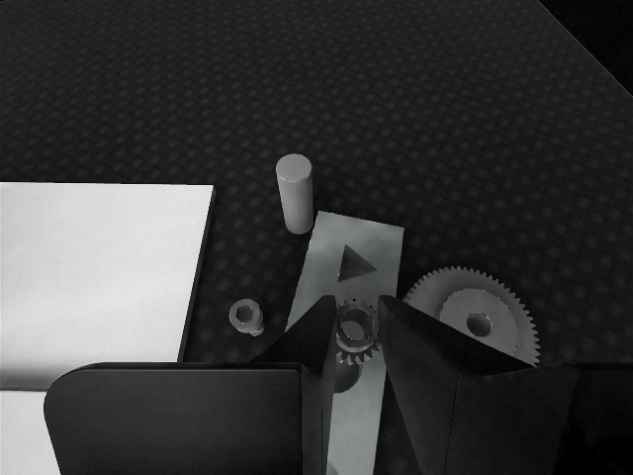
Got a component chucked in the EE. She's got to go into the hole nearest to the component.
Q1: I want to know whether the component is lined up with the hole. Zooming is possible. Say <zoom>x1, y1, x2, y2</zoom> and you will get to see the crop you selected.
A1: <zoom>260, 250, 460, 450</zoom>
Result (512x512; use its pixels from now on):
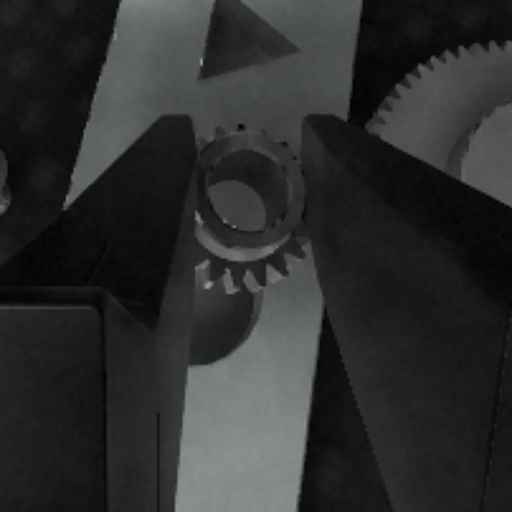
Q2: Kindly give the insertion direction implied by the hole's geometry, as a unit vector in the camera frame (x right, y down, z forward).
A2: [0.00, 0.46, 0.89]
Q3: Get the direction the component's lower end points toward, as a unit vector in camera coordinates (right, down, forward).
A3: [-0.01, 0.44, 0.90]
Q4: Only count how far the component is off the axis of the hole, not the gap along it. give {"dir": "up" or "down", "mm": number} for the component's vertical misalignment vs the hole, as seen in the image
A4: {"dir": "up", "mm": 9}
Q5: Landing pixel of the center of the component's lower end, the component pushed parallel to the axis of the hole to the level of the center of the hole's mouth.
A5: [224, 229]
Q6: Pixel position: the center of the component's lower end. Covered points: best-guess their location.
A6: [231, 214]
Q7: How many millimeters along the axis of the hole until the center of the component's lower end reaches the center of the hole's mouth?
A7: Hard to tell from nearly end-on: probably 1 to 17 mm. A look from the side would help.
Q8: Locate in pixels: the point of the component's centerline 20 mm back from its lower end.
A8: [248, 189]
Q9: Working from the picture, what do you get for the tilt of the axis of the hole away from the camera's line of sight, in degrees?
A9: 7°
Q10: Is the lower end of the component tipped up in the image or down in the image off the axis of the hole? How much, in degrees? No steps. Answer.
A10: up, 1°
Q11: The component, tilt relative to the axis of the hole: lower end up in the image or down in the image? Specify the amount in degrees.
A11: up, 1°
